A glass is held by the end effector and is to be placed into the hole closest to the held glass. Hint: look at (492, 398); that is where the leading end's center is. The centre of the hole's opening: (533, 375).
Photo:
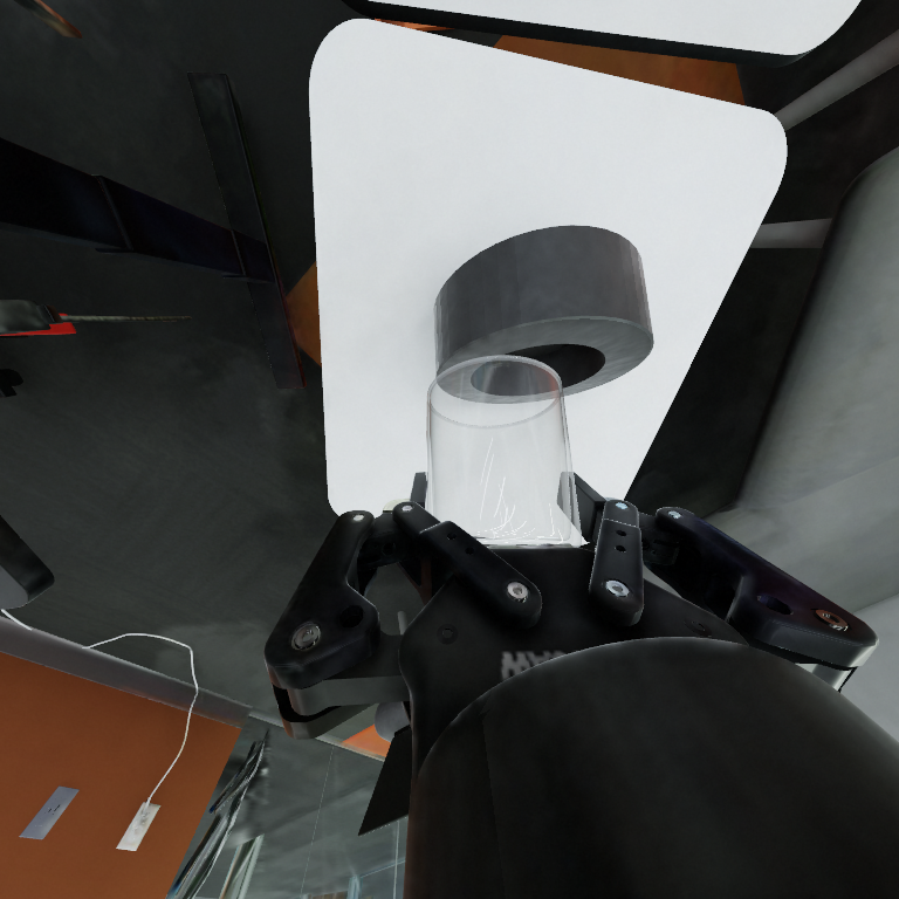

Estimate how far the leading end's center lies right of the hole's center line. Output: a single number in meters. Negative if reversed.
-0.0269
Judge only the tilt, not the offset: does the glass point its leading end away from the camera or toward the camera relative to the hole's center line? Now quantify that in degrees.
away, 14°
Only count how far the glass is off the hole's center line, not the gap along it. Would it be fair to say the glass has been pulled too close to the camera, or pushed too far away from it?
pulled
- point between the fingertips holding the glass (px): (490, 479)
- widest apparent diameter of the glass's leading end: 135 px
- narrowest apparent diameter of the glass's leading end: 71 px
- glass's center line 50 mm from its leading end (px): (496, 475)
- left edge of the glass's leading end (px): (430, 405)
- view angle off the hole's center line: 70°
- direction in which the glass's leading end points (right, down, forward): [0.01, -0.94, 0.35]
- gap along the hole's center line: 0.0177 m
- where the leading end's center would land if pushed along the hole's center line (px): (490, 371)
